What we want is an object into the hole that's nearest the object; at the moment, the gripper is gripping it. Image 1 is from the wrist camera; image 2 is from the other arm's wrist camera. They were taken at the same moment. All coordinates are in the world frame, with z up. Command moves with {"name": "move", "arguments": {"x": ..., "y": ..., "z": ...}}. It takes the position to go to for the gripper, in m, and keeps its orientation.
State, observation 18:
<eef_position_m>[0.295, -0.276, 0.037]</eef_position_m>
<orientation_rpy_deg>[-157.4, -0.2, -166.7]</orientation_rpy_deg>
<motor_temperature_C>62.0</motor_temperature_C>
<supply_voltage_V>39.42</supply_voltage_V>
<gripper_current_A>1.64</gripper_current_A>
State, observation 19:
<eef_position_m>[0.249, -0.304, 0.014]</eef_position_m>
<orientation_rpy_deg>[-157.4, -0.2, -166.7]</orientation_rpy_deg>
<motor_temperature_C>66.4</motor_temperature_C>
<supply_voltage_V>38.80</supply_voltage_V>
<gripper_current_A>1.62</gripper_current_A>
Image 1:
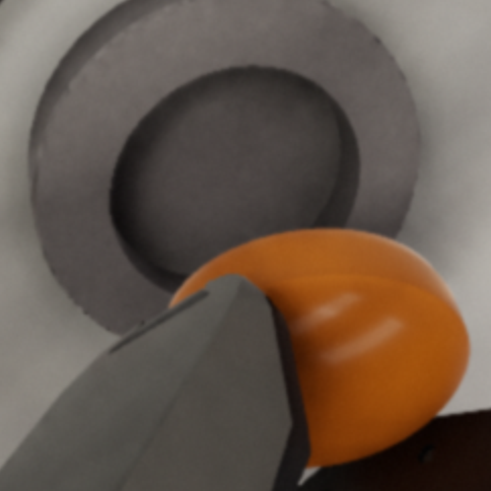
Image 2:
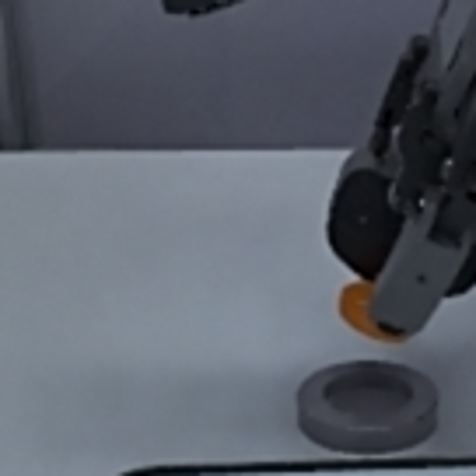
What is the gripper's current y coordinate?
-0.304 m
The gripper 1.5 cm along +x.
{"name": "move", "arguments": {"x": 0.264, "y": -0.304, "z": 0.014}}
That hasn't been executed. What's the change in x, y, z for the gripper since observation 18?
[-0.046, -0.028, -0.023]
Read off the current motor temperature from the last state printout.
66.4 C
